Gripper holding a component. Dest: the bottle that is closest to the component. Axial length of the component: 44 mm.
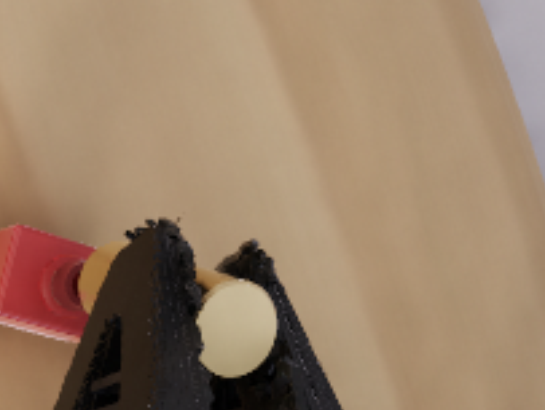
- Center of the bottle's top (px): [86, 285]
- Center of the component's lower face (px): [120, 284]
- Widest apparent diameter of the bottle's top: 47 px
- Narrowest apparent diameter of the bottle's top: 44 px
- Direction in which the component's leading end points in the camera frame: [-0.51, 0.01, 0.86]
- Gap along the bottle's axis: 18.7 mm
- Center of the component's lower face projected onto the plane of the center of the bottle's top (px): [85, 286]
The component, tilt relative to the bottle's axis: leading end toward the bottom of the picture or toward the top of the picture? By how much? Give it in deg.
Up, 11 degrees
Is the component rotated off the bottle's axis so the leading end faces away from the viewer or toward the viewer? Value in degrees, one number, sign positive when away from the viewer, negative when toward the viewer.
2
